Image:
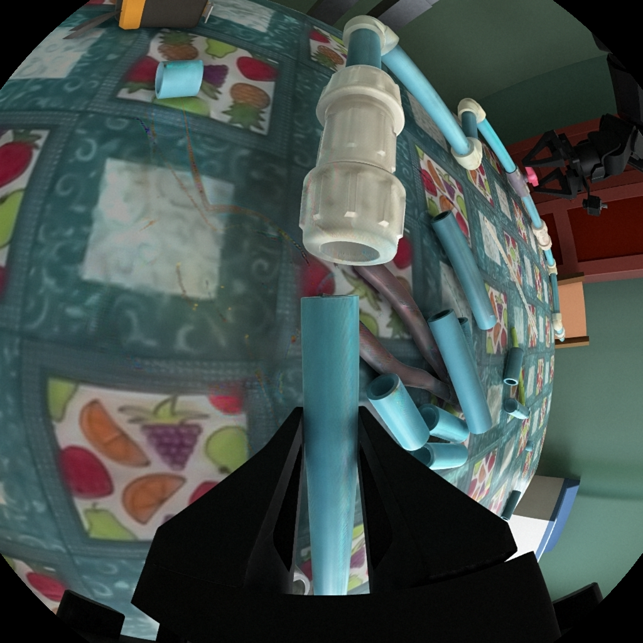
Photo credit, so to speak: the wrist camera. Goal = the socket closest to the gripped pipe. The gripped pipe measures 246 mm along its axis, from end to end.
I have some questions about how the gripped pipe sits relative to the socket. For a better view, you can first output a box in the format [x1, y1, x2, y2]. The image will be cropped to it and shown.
[200, 220, 580, 600]
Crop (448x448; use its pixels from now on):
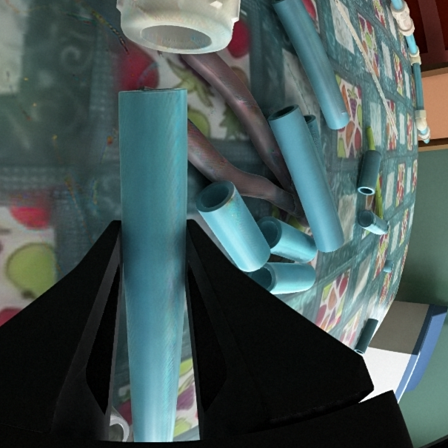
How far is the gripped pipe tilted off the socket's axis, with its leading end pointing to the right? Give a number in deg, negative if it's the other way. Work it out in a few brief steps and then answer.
Leading end at (152, 88)
50 mm back along its center line: (153, 240)
If it were straight, that would be at (132, 248)
The difference has a component of 20.0 px to the right
At about 3.12 px/mm, that's 20.0 / 3.12 = 6.4 mm
Its rear end leans asin(6.4 / 50) = 7° that way, so its leading end points to the left
Answer: -7
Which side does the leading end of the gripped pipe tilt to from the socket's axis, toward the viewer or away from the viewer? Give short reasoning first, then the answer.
If it were straight, the gripped pipe would be seen about 80° from end-on
It's seen about 89° from end-on
Its rear end leans 89 - 80 = 9° away from the viewer, so its leading end points toward the viewer
Answer: toward
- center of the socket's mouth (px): (175, 39)
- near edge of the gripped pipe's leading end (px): (152, 87)
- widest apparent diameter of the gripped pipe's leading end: 68 px
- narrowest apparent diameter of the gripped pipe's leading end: 1 px
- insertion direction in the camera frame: [0.12, -0.99, 0.08]
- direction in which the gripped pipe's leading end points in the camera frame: [-0.01, -1.00, -0.08]
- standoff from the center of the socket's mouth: 16.5 mm
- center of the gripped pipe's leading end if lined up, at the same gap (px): (170, 89)
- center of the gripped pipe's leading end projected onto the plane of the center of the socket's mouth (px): (158, 37)
